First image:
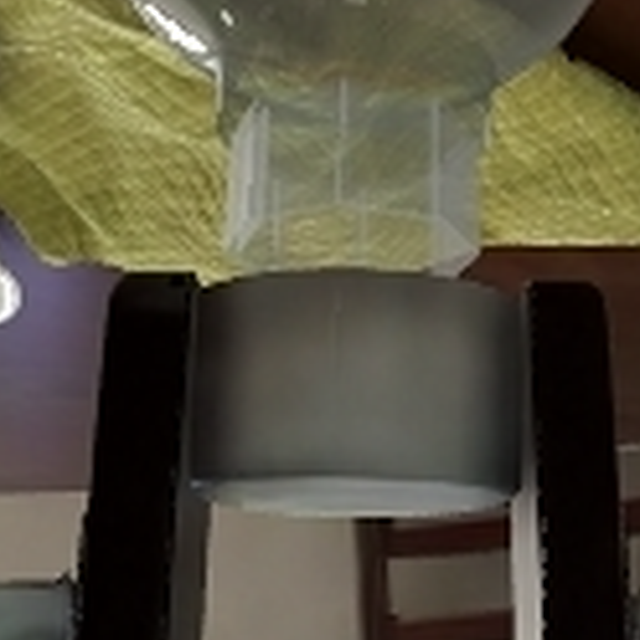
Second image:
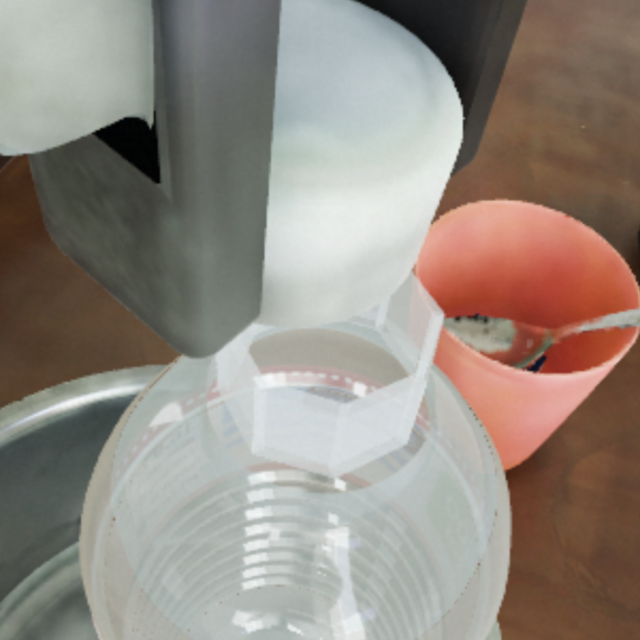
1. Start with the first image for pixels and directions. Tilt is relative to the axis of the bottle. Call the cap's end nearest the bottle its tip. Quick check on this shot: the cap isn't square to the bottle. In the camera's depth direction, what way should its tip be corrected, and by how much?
Away from the camera, 6.3°
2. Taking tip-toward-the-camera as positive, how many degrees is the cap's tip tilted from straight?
6.3 degrees
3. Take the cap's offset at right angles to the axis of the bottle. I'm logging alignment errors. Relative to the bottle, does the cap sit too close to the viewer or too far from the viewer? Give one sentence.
It sits too close to the viewer.
